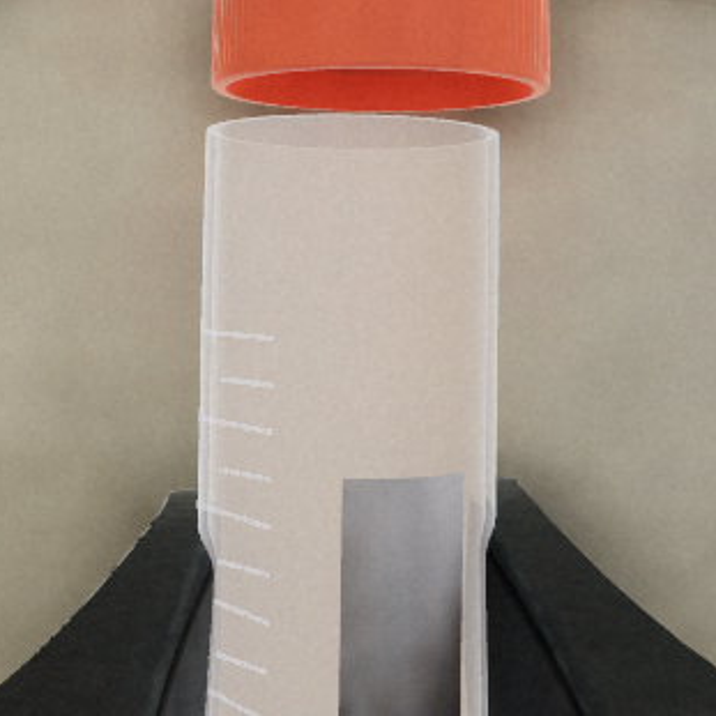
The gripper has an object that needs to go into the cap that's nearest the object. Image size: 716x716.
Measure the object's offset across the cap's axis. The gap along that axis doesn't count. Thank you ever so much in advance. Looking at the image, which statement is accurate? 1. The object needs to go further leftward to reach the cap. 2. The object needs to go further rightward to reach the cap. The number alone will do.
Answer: 2

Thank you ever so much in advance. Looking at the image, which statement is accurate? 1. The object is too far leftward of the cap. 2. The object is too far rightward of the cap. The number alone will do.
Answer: 1

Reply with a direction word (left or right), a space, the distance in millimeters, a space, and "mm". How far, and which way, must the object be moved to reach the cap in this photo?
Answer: right 2.7 mm
